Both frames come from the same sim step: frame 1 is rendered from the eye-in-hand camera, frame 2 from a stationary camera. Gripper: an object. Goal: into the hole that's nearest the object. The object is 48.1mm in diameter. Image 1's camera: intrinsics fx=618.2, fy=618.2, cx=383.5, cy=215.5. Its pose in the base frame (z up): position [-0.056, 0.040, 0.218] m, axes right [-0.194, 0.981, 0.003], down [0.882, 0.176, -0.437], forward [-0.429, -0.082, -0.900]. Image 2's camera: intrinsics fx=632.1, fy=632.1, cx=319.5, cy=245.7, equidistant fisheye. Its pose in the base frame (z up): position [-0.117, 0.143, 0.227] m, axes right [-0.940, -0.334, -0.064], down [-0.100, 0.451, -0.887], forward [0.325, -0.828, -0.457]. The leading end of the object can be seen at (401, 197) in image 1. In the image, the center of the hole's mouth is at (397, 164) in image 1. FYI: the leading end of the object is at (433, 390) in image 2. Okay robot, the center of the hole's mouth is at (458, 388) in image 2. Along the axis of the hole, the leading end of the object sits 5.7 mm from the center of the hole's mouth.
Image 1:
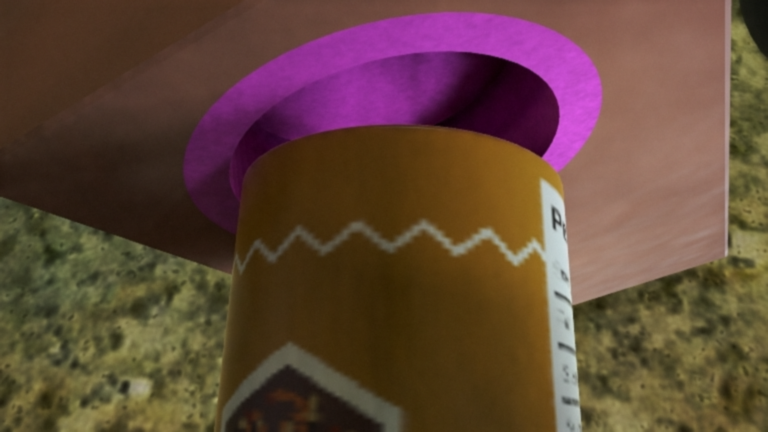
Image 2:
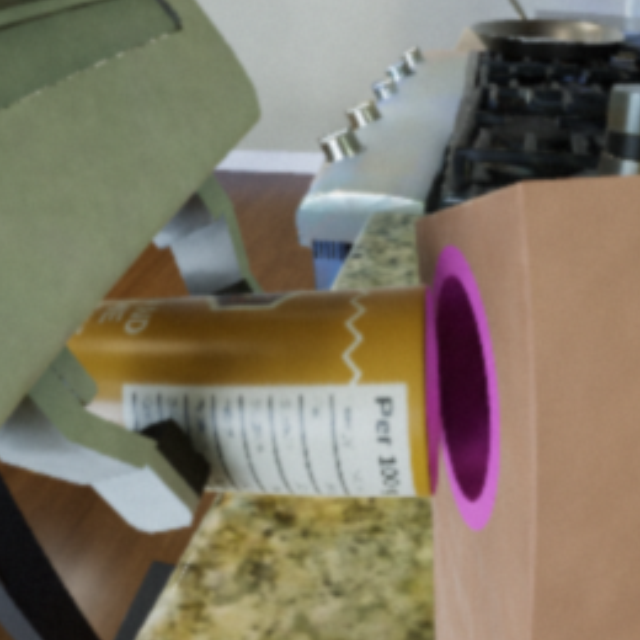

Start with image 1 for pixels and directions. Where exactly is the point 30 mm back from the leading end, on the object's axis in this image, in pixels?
(397, 398)
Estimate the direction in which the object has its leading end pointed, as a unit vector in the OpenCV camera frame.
[0.03, -0.94, 0.34]
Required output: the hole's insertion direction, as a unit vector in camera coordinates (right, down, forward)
[-0.19, -0.88, 0.43]
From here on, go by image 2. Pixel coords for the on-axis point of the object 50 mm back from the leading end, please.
(225, 393)
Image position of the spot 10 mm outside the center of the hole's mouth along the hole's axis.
(415, 393)
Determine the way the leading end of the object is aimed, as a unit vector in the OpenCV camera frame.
[0.97, -0.07, -0.23]
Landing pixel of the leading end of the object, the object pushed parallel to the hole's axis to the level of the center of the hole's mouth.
(458, 387)
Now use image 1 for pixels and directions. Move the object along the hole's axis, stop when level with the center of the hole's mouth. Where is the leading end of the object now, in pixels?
(394, 165)
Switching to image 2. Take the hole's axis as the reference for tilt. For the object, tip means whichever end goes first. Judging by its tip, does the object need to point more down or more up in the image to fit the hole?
up
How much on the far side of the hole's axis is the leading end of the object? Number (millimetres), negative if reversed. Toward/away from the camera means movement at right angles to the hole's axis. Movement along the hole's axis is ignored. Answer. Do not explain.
+0.5
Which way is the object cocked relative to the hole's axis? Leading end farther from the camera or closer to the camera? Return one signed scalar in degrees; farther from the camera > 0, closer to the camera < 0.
-13
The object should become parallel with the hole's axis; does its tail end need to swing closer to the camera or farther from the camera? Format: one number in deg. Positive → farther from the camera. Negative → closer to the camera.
-13
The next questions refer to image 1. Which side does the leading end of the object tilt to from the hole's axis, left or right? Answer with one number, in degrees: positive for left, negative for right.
-13
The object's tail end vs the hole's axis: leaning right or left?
Left
